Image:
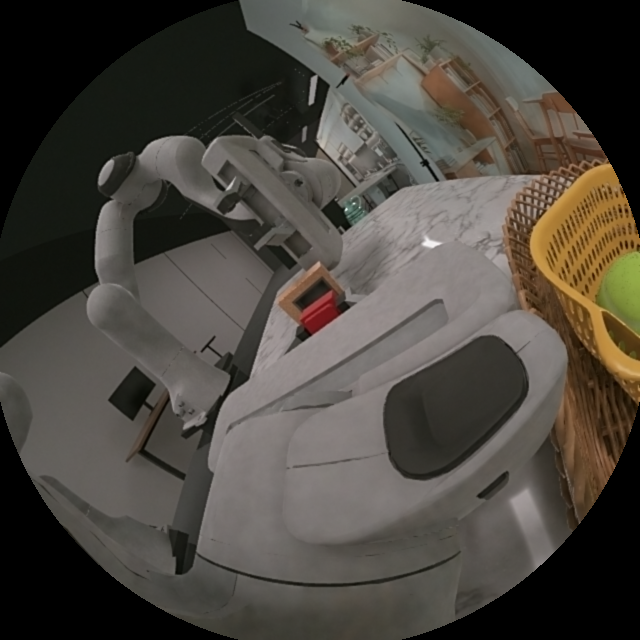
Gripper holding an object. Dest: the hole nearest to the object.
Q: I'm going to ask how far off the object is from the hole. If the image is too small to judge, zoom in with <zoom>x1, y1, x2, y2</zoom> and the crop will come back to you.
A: <zoom>280, 260, 400, 380</zoom>
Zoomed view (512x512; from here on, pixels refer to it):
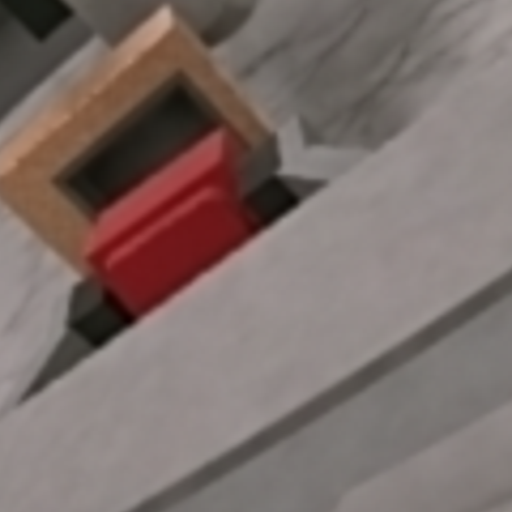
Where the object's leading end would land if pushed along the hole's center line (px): (198, 176)
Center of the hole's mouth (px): (171, 185)

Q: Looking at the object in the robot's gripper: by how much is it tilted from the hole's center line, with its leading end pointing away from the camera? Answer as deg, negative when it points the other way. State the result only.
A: 2
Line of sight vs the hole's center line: 22°

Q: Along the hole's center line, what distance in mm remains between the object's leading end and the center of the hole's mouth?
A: Unclear from this far: about 10 to 33 mm. A closer look would settle it.
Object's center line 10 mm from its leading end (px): (207, 253)
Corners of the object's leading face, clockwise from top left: (99, 215), (225, 124), (322, 246), (197, 328)

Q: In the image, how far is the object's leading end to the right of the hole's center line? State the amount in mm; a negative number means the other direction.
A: 6.3
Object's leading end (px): (210, 231)

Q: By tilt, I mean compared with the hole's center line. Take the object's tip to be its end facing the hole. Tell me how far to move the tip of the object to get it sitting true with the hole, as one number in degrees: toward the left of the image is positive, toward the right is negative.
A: 9°
